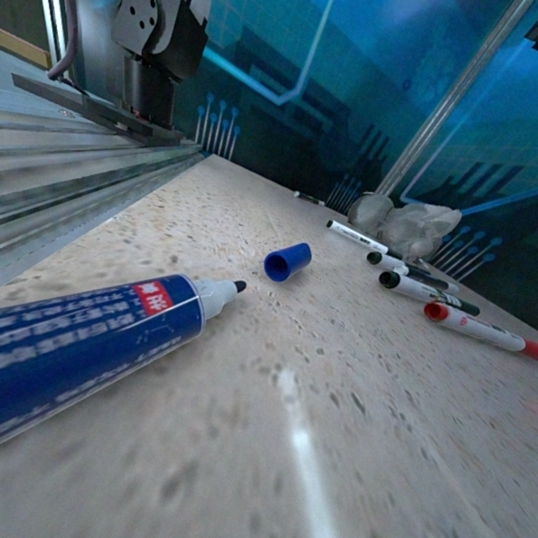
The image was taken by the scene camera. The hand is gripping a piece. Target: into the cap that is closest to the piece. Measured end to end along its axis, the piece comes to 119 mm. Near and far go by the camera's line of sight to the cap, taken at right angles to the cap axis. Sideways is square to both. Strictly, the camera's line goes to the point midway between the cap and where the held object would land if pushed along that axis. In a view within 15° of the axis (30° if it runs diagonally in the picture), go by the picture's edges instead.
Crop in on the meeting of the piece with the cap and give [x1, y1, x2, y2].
[180, 200, 330, 350]
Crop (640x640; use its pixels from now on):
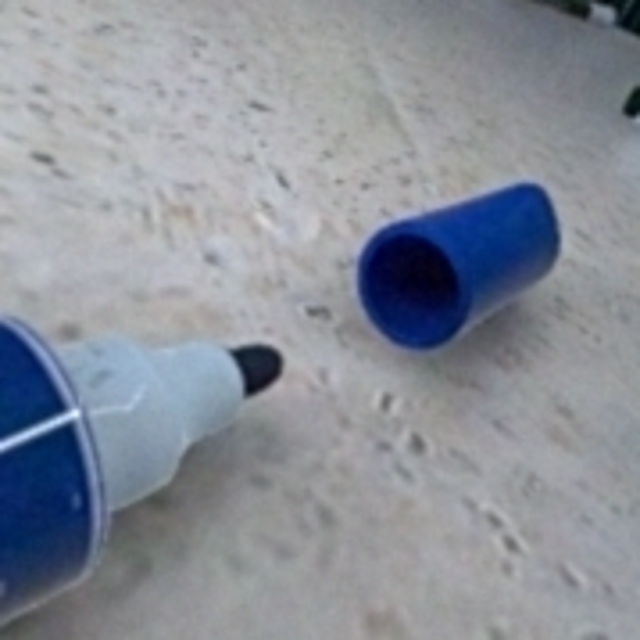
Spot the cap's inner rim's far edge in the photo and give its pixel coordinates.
(371, 306)
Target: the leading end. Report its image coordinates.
(279, 359)
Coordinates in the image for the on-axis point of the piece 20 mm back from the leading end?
(80, 430)
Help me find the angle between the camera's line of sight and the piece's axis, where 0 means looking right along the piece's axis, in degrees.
48 degrees
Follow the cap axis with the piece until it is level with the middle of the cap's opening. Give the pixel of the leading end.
(401, 299)
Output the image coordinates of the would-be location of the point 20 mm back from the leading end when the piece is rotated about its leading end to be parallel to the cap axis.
(96, 448)
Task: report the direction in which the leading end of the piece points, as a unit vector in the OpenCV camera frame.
[0.59, -0.18, 0.78]
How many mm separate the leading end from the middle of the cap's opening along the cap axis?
22.7 mm
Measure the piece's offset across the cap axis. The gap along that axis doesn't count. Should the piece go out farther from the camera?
No
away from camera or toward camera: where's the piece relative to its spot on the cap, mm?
away from camera, 1.9 mm
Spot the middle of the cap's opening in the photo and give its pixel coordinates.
(410, 287)
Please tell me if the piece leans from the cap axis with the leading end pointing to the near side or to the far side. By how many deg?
Near side, 3 degrees
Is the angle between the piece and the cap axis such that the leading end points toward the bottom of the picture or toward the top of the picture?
Down
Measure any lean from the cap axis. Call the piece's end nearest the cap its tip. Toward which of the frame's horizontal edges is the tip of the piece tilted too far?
Toward the bottom edge
